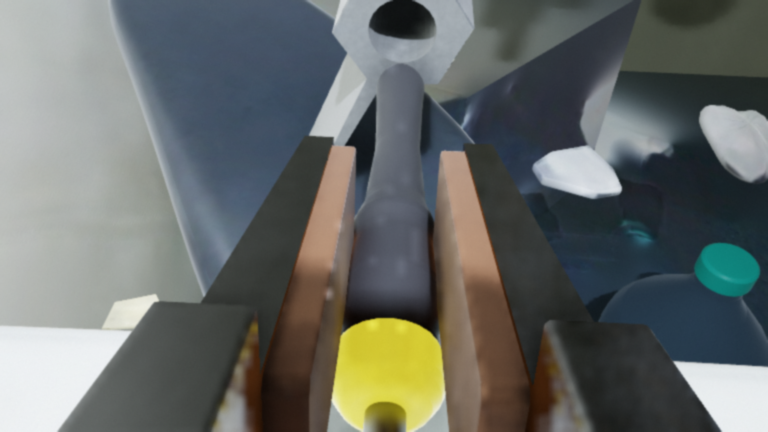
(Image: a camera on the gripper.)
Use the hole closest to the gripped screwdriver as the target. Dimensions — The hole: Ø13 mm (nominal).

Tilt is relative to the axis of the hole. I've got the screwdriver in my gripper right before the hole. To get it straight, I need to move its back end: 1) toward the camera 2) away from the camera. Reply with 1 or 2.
2

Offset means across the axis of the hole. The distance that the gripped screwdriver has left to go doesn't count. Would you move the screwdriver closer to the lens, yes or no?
Yes

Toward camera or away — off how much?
9 mm away from the camera.

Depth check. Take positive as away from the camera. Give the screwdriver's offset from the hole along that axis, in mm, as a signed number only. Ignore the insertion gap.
+9
